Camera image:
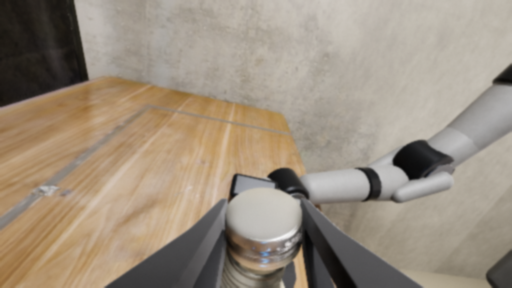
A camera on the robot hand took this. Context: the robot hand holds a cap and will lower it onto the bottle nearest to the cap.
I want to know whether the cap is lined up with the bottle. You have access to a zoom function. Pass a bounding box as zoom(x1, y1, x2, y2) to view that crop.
zoom(200, 148, 340, 288)
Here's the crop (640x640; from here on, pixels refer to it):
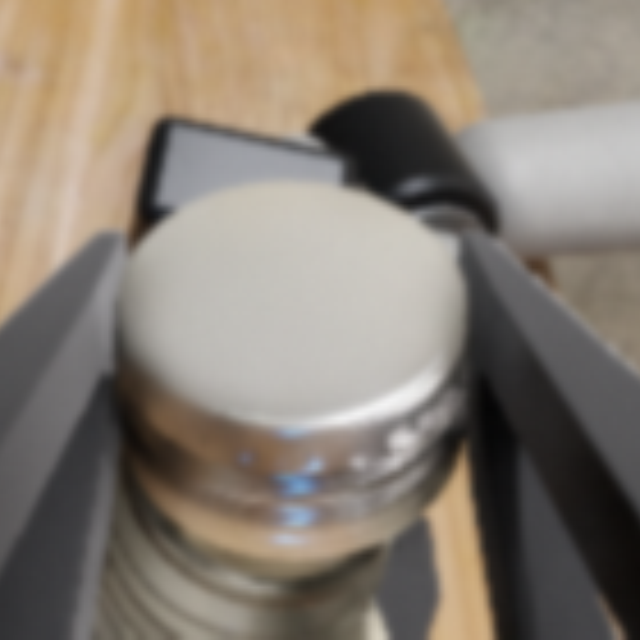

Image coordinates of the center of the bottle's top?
(264, 454)

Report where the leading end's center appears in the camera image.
(291, 399)

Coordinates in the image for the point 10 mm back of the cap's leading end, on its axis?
(291, 332)

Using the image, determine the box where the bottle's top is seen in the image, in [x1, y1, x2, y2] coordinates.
[123, 343, 400, 595]

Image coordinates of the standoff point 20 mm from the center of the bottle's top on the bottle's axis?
(307, 332)

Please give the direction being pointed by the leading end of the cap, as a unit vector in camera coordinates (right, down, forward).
[0.01, 0.90, 0.43]

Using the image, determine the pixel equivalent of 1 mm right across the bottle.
8.6

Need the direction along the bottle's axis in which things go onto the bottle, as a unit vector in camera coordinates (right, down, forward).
[-0.23, 0.87, 0.44]

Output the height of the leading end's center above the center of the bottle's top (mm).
10

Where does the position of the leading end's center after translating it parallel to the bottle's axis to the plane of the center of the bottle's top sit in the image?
(270, 459)

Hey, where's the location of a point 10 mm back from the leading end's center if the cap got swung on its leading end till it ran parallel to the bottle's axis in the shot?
(313, 335)

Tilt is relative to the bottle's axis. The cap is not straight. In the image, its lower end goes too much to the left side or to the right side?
right
